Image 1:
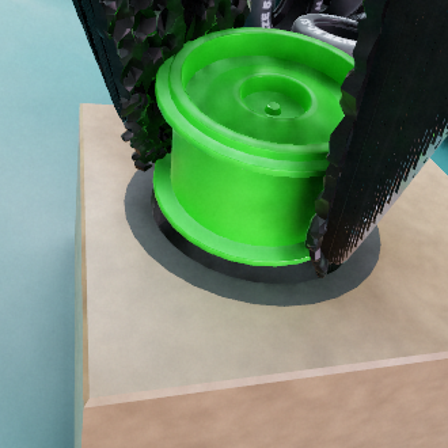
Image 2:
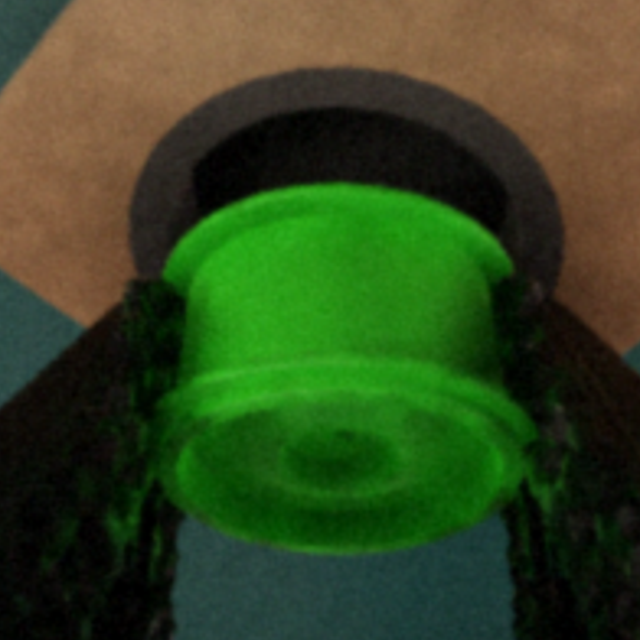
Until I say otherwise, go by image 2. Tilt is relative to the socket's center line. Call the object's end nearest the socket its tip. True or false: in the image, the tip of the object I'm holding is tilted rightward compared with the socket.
False

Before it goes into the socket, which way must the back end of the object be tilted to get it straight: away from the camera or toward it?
The back end must be tilted 10° toward the camera.

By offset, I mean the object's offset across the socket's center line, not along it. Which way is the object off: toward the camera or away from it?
Away from the camera, 0.9 mm.
